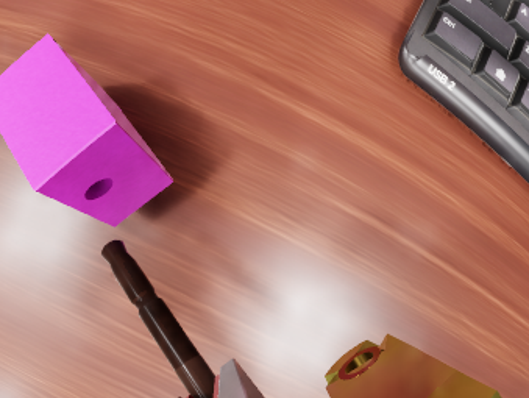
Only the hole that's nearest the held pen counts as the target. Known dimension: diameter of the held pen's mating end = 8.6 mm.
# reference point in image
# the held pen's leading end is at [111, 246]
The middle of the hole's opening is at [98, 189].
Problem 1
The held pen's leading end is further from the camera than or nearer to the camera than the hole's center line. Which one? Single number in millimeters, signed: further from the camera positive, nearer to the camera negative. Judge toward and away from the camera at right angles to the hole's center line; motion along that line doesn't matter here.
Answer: 6
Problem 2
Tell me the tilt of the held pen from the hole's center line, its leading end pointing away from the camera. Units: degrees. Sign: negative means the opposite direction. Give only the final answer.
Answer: 8
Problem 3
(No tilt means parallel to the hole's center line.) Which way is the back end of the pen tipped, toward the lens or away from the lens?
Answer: Toward the lens
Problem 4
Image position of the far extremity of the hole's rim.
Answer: [102, 195]
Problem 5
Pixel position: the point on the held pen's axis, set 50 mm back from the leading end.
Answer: [199, 380]
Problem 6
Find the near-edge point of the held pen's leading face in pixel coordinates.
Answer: [107, 241]
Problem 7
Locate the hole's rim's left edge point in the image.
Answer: [85, 198]
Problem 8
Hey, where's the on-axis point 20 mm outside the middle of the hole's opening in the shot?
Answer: [131, 238]
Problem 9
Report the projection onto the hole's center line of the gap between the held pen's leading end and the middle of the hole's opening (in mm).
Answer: 17 mm
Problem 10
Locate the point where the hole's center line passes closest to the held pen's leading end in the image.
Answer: [125, 229]
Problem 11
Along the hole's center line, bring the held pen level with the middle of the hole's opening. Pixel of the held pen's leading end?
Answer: [85, 207]
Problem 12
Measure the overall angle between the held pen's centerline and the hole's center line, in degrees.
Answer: 8 degrees
